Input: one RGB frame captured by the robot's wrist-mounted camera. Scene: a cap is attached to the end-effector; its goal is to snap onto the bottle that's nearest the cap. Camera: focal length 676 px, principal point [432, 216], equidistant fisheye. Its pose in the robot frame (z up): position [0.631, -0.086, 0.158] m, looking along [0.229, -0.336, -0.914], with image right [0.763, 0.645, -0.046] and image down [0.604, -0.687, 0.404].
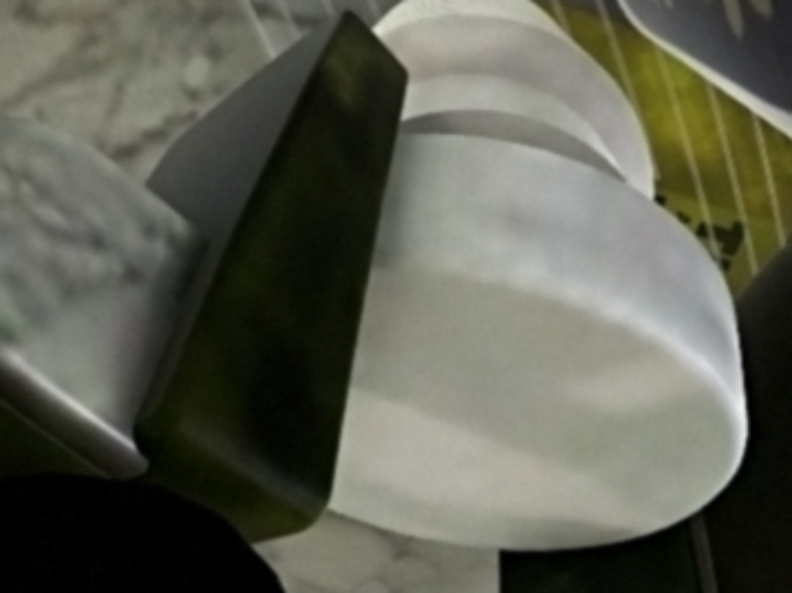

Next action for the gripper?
Swing the cap's tail end 10 degrees right and 20 degrees closer to the camera, pivoting on its leading end. Move the cap 2 mm farther from the camera. Then push it straight on.
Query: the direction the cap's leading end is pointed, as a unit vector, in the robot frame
[-0.10, 0.36, -0.93]
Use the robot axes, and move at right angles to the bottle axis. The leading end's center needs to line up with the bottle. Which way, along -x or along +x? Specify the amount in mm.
1 mm +x
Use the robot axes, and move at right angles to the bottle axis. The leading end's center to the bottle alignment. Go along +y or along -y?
-y
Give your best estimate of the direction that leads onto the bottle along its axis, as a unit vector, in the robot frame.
[0.00, 0.00, -1.00]
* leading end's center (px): [468, 343]
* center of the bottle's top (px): [470, 299]
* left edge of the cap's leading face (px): [231, 307]
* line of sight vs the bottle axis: 31 degrees
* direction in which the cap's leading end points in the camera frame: [0.20, -0.69, 0.70]
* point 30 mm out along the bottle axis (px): [471, 520]
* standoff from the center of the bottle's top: 11 mm
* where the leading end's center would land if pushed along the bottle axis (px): [468, 283]
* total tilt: 22 degrees
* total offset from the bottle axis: 2 mm
